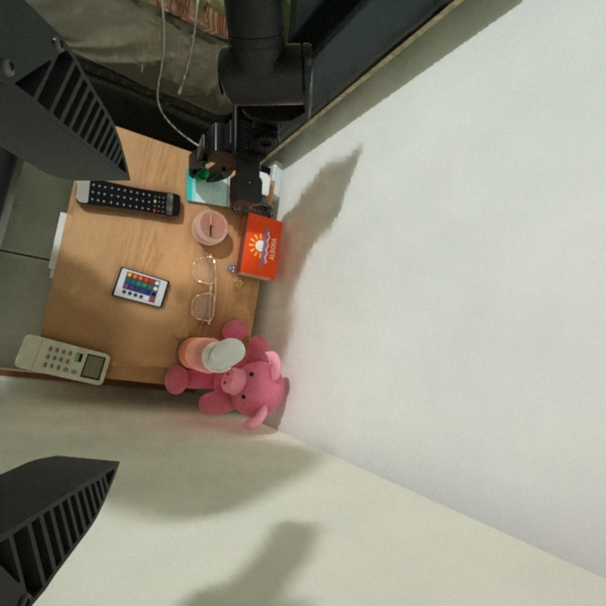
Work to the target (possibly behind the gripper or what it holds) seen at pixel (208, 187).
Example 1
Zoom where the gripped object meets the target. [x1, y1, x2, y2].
[140, 110, 270, 240]
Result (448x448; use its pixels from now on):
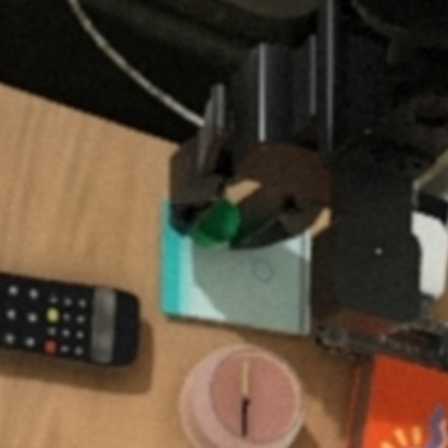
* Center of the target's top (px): (238, 266)
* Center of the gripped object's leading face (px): (205, 224)
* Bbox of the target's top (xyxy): [160, 197, 311, 333]
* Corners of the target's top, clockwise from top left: (164, 197), (311, 225), (308, 333), (160, 310)
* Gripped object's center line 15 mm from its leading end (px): (216, 217)
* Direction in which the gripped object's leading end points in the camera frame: [-0.61, 0.05, 0.79]
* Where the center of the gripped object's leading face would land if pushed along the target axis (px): (200, 229)
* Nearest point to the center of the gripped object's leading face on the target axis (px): (243, 262)
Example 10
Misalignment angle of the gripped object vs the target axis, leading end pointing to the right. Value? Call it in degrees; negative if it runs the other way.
-9
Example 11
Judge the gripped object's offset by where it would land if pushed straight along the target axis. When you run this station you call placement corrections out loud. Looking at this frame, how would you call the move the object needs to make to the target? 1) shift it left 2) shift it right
2
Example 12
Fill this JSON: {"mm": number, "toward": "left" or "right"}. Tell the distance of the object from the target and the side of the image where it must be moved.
{"mm": 23.1, "toward": "right"}
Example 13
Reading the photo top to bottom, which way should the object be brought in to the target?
Toward the bottom
